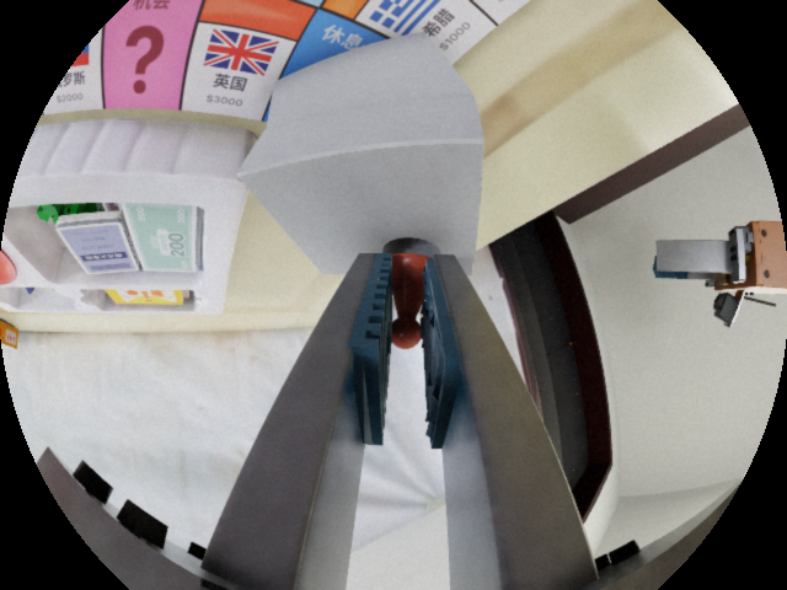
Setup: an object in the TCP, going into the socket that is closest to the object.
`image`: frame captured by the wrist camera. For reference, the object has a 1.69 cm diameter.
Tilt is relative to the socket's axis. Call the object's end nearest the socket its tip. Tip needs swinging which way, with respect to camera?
Away from the camera.

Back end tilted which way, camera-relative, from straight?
Away from the camera.

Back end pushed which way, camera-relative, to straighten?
Toward the camera.

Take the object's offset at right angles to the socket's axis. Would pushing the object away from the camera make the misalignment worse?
No

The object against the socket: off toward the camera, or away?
toward the camera
